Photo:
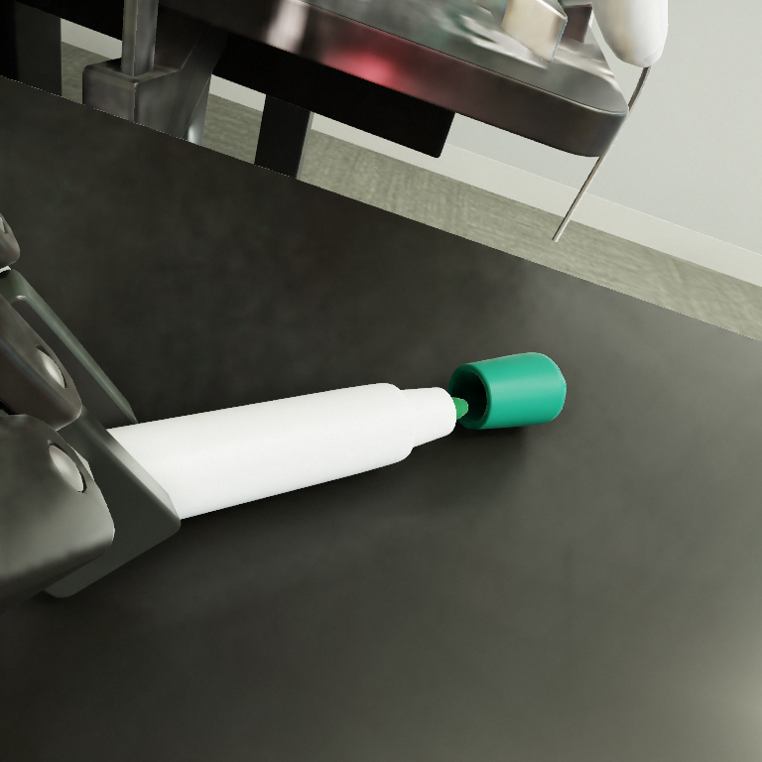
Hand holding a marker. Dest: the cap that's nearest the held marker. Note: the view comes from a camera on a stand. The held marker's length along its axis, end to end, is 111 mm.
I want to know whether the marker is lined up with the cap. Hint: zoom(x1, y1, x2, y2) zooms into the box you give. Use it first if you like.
zoom(290, 290, 540, 540)
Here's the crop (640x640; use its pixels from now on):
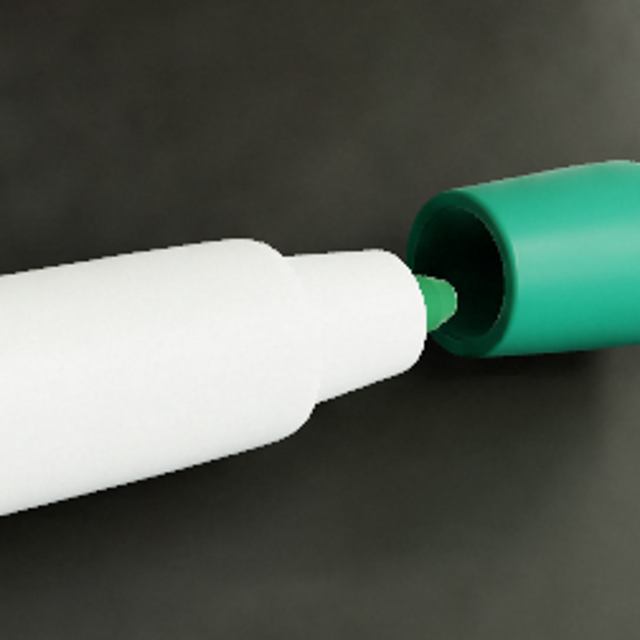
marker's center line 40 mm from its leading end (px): (63, 380)
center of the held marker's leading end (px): (447, 298)

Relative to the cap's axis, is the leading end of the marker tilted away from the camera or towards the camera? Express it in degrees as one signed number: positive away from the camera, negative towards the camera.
4

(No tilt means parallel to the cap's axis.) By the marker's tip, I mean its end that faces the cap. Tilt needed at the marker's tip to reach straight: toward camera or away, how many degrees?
Toward, 4°

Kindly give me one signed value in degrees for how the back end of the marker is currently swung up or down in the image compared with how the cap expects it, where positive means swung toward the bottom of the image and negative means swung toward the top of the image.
+3°

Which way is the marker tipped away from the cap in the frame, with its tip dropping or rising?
rising
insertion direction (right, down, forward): [0.87, -0.09, 0.49]
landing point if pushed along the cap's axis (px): (476, 294)
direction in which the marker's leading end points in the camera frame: [0.82, -0.14, 0.56]

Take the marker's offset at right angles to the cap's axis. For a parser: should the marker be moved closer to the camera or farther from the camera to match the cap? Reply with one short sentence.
It should be moved farther from the camera.

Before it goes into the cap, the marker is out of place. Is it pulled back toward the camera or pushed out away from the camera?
Pulled back
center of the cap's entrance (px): (456, 274)
